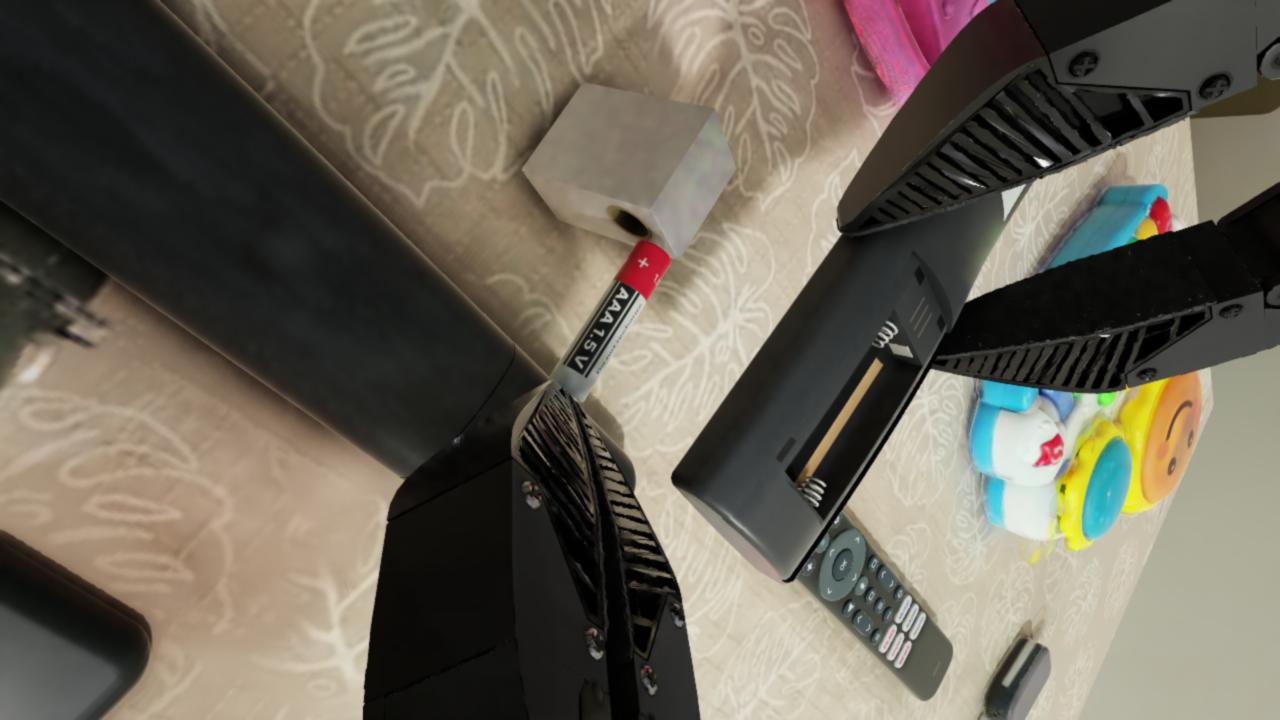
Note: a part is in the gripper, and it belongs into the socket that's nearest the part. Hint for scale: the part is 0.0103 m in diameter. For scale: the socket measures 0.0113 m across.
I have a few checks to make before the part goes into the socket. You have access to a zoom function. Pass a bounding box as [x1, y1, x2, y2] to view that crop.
[580, 200, 790, 410]
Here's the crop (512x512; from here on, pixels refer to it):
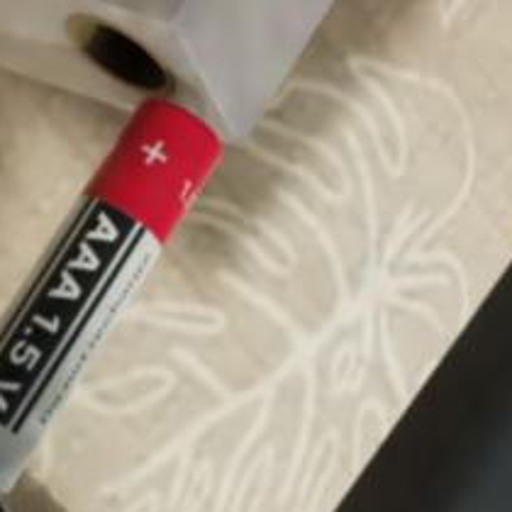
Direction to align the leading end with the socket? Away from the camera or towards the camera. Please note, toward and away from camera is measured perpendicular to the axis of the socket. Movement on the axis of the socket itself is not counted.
away
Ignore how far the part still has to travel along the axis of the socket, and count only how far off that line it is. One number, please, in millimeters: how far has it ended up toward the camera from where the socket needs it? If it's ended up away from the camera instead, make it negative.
+3.5 mm
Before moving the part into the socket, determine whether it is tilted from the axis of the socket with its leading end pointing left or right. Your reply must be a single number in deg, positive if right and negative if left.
0
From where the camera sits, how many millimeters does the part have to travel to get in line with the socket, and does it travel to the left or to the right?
9.5 mm, to the left
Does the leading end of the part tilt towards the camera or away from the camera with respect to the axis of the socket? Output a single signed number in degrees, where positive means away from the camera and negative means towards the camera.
0
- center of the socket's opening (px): (120, 56)
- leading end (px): (187, 117)
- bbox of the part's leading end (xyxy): [147, 86, 228, 146]
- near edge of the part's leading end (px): (198, 102)
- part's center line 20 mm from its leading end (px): (88, 271)
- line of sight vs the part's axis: 69 deg
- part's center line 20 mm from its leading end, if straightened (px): (89, 272)
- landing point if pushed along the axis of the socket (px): (201, 95)
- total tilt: 0 deg
